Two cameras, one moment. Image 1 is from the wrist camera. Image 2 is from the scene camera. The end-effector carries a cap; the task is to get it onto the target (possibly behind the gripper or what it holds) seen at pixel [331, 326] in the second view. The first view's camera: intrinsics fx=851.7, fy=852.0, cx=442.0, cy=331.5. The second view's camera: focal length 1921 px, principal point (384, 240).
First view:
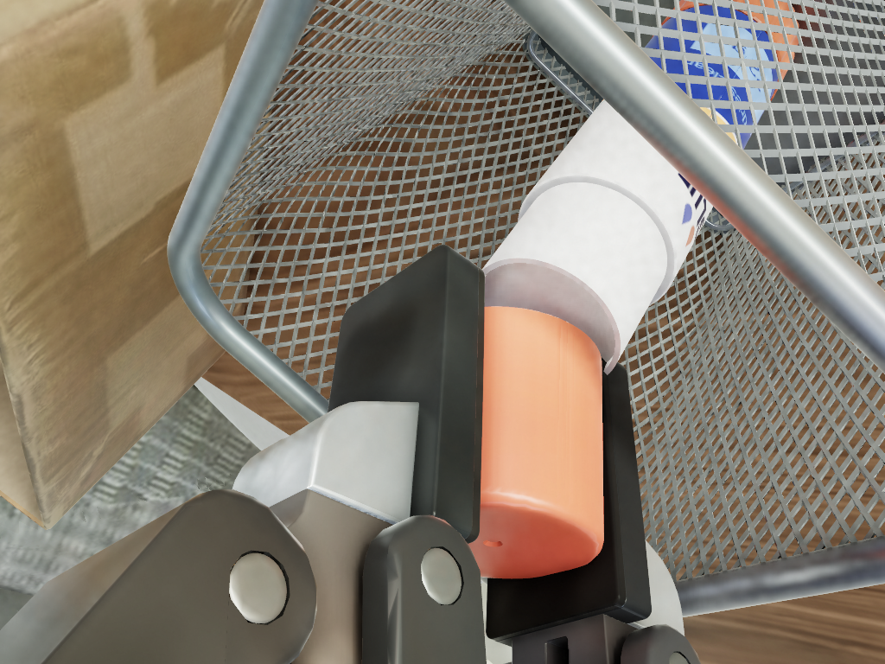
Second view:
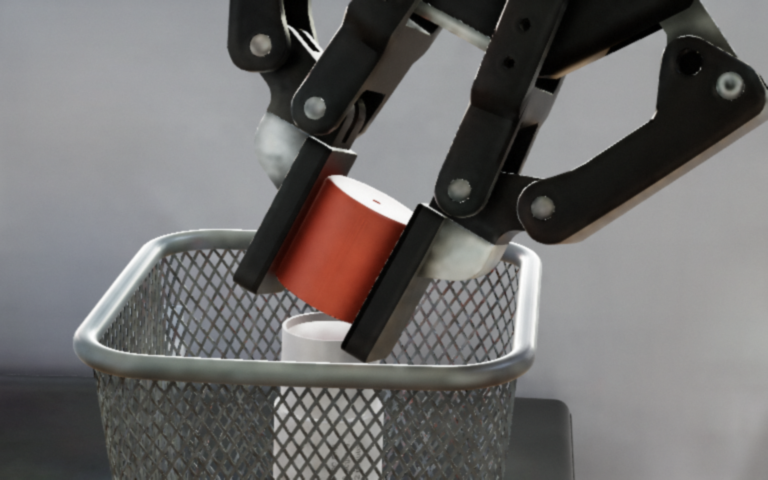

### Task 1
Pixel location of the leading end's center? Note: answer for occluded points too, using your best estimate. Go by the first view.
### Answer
(502, 362)
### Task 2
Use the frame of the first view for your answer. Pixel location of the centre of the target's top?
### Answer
(542, 325)
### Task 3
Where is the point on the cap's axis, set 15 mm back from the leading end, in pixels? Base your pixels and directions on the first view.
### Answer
(497, 462)
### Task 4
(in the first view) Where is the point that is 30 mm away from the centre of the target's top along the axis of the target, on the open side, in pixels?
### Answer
(437, 483)
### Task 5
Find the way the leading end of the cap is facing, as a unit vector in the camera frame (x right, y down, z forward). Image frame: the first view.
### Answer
[0.09, -0.83, 0.56]
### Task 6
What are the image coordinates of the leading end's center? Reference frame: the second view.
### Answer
(325, 297)
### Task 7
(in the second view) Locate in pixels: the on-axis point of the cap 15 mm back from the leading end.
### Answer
(355, 242)
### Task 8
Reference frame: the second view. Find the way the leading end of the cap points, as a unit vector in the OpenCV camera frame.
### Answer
[-0.46, 0.86, 0.21]
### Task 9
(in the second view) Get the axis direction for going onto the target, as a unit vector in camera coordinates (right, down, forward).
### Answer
[-0.03, 0.97, 0.26]
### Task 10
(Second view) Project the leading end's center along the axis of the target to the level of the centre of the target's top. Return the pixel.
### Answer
(325, 328)
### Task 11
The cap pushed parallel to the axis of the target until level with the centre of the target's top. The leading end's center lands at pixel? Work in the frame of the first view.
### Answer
(526, 327)
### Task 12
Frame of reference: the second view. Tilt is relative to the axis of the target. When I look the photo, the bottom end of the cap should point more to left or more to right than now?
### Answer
right
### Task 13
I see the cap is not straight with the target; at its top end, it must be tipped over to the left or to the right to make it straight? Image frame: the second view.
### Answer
It must be tipped to the left.
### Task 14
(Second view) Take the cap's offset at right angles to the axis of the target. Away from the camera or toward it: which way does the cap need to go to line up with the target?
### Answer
away
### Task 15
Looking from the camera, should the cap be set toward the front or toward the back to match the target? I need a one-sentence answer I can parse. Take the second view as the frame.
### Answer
It should be set toward the back.
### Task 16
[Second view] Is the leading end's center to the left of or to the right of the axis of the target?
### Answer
left
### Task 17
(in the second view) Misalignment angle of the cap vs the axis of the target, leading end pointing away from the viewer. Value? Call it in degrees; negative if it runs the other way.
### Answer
-0.7
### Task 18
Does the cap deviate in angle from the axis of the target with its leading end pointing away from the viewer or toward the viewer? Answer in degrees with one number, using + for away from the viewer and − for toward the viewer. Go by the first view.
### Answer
-2.3
